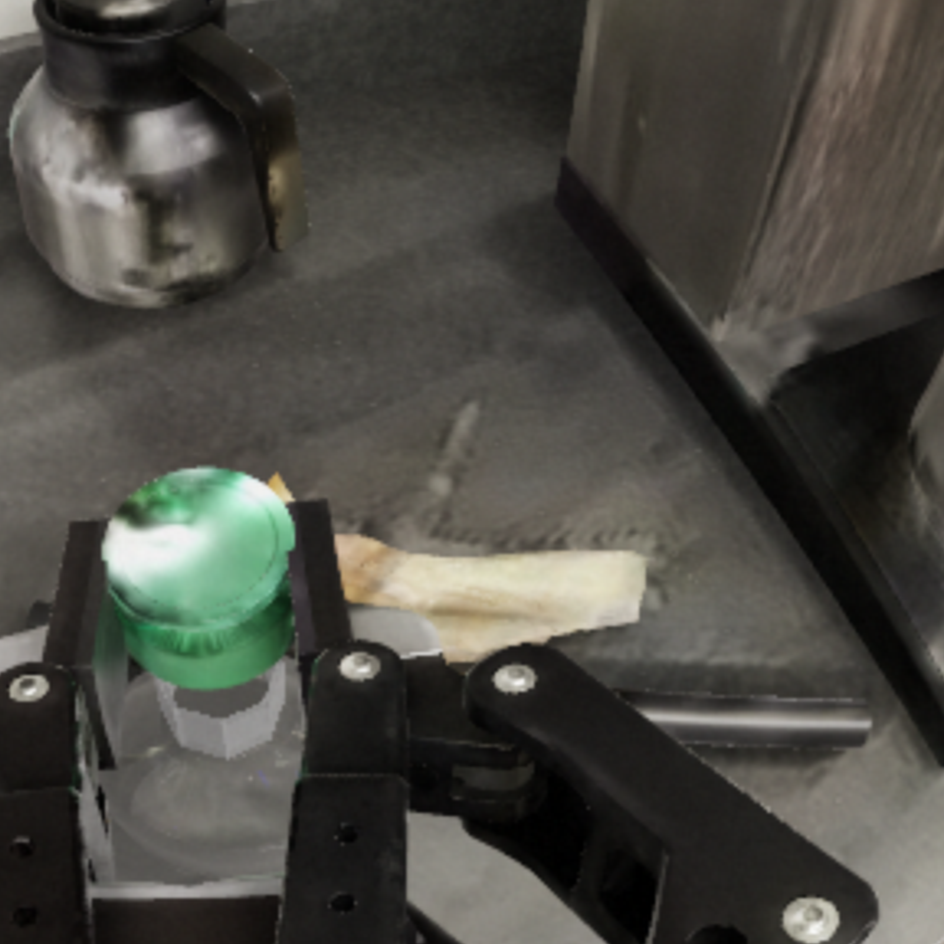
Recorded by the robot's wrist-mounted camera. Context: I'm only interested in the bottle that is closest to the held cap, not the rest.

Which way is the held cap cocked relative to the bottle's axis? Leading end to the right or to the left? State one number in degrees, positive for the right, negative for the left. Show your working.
Leading end at [210, 610]
10 mm back along its center line: [203, 577]
If it were straight, that would be at [207, 578]
The difference has a component of 3.4 px to the left
At about 6.37 px/mm, that's 3.4 / 6.37 = 0.5 mm
Its rear end leans asin(0.5 / 10) = 3° that way, so its leading end points to the right
Final answer: 3

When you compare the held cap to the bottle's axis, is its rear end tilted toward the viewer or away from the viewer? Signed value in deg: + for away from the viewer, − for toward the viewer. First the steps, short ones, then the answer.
If it were straight, the held cap would be seen about 31° from end-on
It's seen about 32° from end-on
Its rear end leans 32 - 31 = 1° away from the viewer, so its leading end points toward the viewer
Final answer: 1

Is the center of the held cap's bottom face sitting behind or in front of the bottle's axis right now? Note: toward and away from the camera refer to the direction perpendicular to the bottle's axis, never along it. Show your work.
Leading end at [210, 610], bottle at [218, 668]
Gap along the axis ≈ 32.8 mm
Pushed straight on, it lands at [220, 695]
Its miss has a component of 27.4 px toward the viewer
Scale that way ≈ 4.55 px/mm
Offset = 27.4 / 4.55 = 6.0 mm
Final answer: in front
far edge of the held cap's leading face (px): [202, 536]
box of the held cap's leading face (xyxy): [119, 535, 303, 691]
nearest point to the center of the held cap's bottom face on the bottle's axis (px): [208, 579]
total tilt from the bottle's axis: 3°
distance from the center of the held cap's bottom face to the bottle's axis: 6.0 mm
